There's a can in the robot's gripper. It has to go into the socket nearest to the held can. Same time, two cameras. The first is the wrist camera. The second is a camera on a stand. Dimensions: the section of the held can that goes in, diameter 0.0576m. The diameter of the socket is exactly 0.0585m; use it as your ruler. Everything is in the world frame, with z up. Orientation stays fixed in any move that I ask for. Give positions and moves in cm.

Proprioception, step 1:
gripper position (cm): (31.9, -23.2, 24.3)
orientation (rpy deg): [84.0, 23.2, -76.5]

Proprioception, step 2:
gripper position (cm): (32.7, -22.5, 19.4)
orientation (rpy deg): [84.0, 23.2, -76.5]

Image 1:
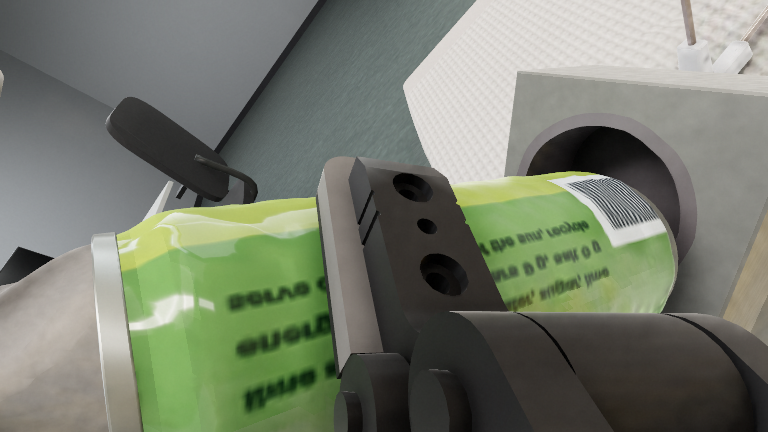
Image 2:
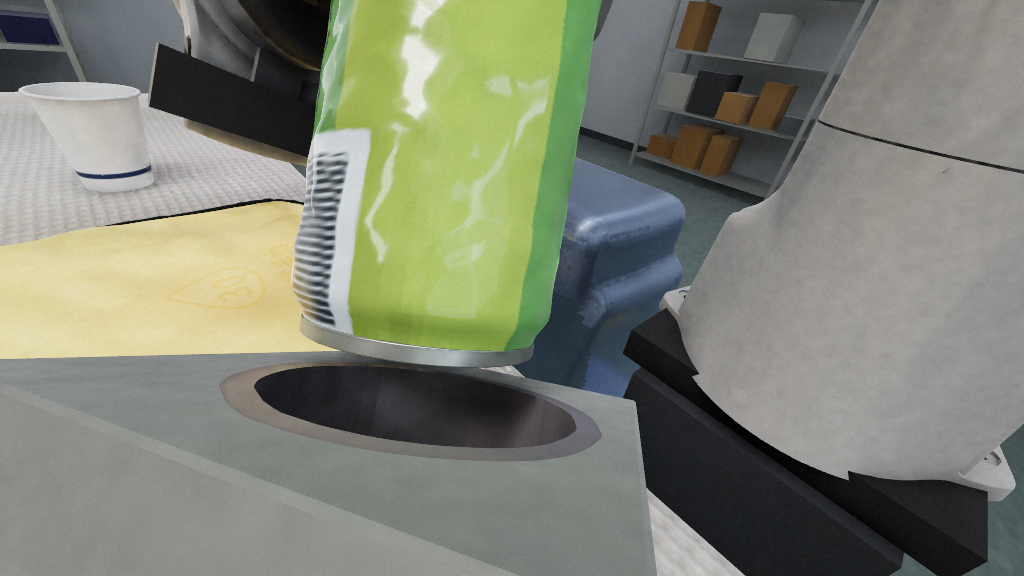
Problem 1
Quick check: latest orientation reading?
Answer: [84.0, 23.2, -76.5]
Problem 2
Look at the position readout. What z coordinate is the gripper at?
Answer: 19.4
